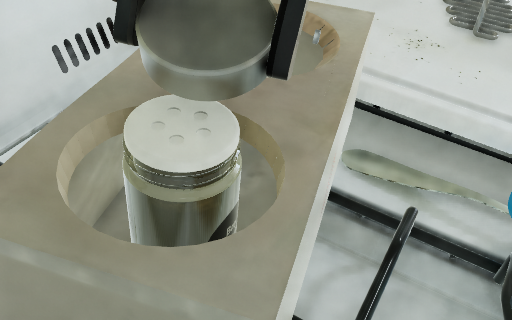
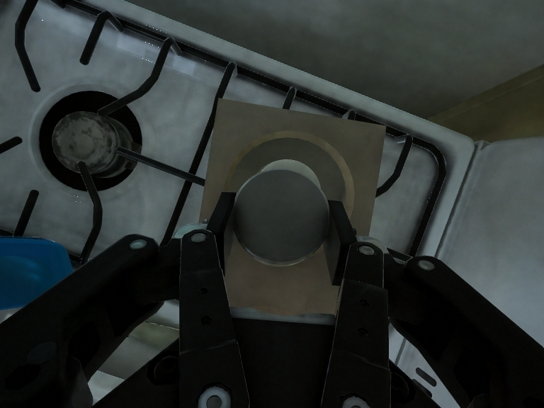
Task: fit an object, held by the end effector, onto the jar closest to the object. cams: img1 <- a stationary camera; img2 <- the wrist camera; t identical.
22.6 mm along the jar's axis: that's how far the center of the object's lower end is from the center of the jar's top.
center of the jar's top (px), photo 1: [182, 124]
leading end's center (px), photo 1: [209, 49]
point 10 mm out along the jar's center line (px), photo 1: [182, 100]
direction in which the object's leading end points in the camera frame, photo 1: [-0.03, 0.54, 0.84]
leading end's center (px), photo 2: [279, 220]
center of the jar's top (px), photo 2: [287, 194]
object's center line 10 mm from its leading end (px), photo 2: [280, 215]
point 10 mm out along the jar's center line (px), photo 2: [289, 193]
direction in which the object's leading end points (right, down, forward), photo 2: [-0.05, 0.27, 0.96]
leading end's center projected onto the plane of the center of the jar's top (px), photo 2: [276, 217]
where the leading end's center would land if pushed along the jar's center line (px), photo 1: [208, 105]
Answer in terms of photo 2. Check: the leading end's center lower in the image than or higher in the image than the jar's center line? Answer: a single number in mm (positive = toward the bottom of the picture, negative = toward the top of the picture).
13.0
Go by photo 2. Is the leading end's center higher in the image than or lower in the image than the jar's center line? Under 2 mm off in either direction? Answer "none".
lower
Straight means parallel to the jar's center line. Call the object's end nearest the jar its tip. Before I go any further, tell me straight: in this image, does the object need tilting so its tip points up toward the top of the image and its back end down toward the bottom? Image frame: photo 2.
Yes
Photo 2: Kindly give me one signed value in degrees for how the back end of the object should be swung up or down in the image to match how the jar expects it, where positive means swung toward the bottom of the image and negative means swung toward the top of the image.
+17°
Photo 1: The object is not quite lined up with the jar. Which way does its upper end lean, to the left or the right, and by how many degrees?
To the left, 4°
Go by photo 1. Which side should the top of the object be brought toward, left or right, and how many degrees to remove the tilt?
Right, 4°
